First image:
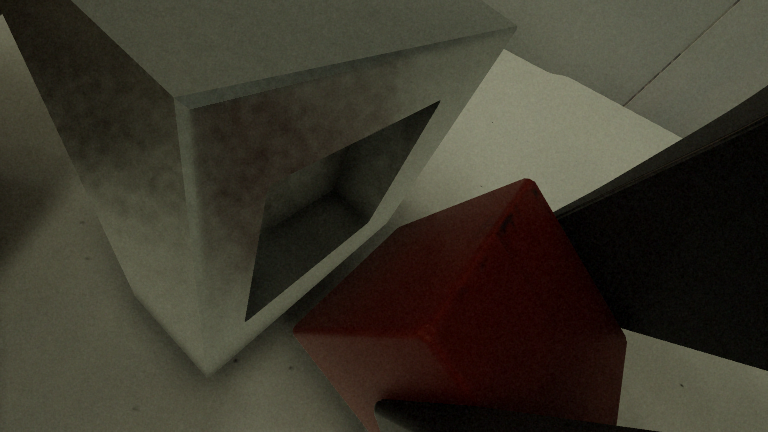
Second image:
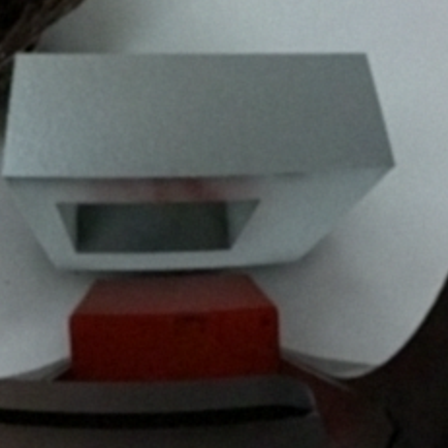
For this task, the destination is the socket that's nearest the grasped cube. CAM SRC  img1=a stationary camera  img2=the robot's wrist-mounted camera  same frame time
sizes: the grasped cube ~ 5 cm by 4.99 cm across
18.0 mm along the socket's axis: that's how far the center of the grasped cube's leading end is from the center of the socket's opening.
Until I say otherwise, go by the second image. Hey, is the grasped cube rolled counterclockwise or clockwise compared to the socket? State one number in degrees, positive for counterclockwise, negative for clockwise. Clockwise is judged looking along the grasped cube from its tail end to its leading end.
4

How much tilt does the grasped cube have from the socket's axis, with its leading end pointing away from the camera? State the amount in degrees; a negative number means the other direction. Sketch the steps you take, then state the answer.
If it were straight, the grasped cube would be seen about 80° from end-on
It's seen about 102° from end-on
Its tail end leans 102 - 80 = 22° farther from the camera, so its leading end points closer to the camera
Answer: -22

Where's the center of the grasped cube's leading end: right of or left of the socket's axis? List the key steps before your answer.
Leading end at [172, 292], socket at [155, 231]
Gap along the axis ≈ 18.0 mm
Pushed straight in, it lands at [169, 231]
Its miss has a component of 13.6 px right
Scale that way ≈ 3.5 px/mm
Offset = 13.6 / 3.5 = 3.9 mm
Answer: Right

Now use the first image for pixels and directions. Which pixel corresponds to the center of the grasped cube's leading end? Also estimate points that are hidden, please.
[405, 255]

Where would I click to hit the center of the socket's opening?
[342, 212]

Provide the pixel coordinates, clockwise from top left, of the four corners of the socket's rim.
[268, 185], [442, 99], [368, 222], [244, 323]

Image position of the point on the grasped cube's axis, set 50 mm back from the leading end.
[508, 406]

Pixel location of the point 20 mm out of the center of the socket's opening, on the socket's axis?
[403, 269]

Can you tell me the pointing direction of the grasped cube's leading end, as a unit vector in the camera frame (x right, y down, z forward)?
[-0.56, -0.82, -0.14]

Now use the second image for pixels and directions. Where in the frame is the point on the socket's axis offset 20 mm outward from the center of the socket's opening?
[158, 299]

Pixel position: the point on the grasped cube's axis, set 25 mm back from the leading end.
[176, 375]

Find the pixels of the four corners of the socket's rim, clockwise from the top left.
[54, 202], [262, 198], [230, 250], [75, 253]

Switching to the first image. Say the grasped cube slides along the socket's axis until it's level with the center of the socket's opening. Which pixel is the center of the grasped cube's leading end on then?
[351, 206]

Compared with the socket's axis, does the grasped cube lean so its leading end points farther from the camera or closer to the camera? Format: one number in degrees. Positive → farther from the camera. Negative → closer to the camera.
-18

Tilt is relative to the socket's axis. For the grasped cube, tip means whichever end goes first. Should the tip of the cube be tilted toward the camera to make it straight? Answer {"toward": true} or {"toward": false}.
{"toward": false}
